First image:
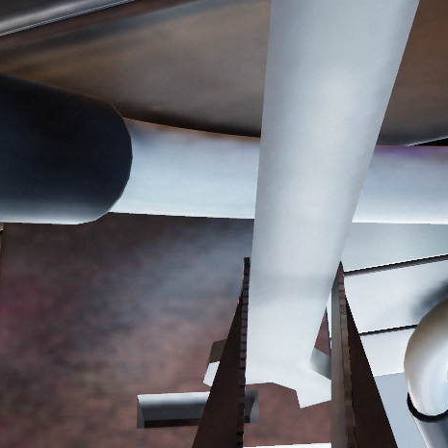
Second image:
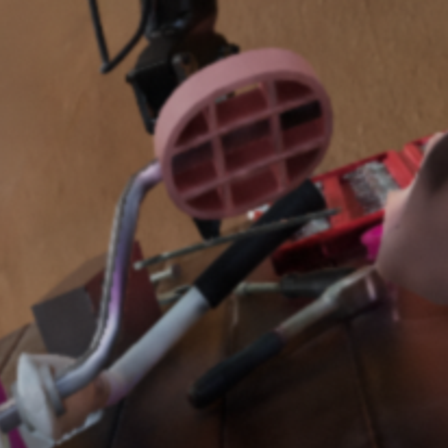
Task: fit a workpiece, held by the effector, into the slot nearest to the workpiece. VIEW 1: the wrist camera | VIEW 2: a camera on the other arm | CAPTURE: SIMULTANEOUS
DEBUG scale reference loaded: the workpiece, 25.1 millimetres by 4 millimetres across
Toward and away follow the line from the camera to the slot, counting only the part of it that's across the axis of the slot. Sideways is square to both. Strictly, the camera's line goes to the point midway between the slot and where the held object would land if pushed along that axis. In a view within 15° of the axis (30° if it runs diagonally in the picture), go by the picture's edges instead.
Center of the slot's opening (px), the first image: [198, 408]
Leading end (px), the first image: [267, 393]
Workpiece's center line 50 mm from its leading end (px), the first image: [290, 290]
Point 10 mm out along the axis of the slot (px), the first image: [198, 399]
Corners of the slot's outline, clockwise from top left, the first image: [137, 394], [257, 389], [259, 422], [136, 428]
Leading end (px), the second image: [138, 264]
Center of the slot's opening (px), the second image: [111, 278]
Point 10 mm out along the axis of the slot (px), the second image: [122, 274]
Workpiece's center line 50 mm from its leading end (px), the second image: [202, 245]
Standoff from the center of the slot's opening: 33 mm
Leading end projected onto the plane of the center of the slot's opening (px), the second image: [100, 279]
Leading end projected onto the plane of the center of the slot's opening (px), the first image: [255, 427]
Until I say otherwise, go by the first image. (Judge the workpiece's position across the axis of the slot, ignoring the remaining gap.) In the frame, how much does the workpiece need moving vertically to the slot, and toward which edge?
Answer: 4 mm, toward the top edge
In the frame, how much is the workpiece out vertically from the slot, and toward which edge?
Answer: 4 mm, toward the bottom edge
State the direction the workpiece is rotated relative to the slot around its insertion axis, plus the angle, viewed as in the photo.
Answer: clockwise, 11°
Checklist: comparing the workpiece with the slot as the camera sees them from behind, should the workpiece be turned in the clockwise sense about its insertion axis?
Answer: No
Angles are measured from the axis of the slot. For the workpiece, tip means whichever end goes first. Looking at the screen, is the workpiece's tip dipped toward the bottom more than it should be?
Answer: Yes
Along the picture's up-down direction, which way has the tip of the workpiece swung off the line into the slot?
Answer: Downward
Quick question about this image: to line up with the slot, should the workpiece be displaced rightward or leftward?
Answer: It should be displaced leftward.
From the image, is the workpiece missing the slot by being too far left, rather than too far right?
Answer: No
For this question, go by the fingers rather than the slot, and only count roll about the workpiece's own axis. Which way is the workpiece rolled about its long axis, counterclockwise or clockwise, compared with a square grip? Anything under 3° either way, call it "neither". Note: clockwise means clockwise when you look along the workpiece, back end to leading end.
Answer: Clockwise
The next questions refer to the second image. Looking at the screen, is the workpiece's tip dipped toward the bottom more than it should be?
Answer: No
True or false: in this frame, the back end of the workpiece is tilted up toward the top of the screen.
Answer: False
